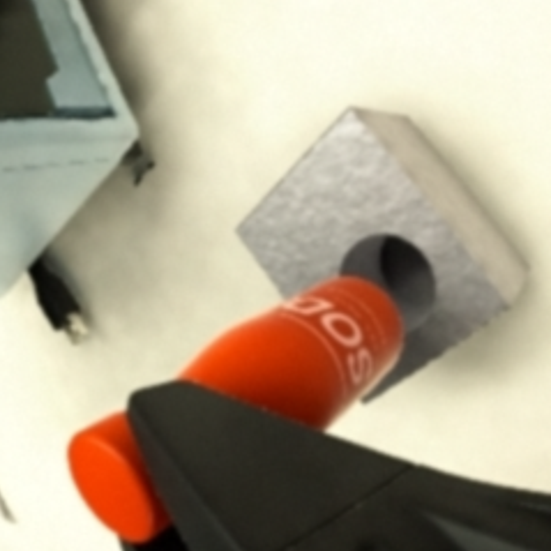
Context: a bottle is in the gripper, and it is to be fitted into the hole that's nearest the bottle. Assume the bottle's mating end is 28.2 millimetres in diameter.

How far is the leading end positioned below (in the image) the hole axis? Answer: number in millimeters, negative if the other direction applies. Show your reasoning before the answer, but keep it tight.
Leading end at (355, 328), hole at (385, 285)
Gap along the axis ≈ 20.3 mm
Pushed straight in, it lands at (384, 306)
Its miss has a component of 21.3 px down in the image
Scale that way ≈ 3.32 px/mm
Offset = 21.3 / 3.32 = 6.4 mm
=> 6.4
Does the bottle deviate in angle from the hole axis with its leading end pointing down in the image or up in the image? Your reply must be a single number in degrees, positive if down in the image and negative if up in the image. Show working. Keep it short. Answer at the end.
Leading end at (355, 328)
50 mm back along its center line: (236, 412)
If it were straight, that would be at (237, 410)
The difference has a component of 1.9 px down in the image
At about 4.75 px/mm, that's 1.9 / 4.75 = 0.4 mm
Its rear end leans asin(0.4 / 50) = 0° that way
=> 0
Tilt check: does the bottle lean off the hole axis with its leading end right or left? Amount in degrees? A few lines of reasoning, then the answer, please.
Leading end at (355, 328)
50 mm back along its center line: (236, 412)
If it were straight, that would be at (237, 410)
The difference has a component of 1.4 px left
At about 4.67 px/mm, that's 1.4 / 4.67 = 0.3 mm
Its rear end leans asin(0.3 / 50) = 0° that way
=> 0°
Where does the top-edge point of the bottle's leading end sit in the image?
(356, 276)
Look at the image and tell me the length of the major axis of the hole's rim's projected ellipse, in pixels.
105
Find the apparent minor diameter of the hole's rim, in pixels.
94
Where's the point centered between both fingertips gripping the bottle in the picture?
(145, 443)
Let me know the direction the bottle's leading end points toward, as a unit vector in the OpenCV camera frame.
[0.53, -0.20, 0.82]
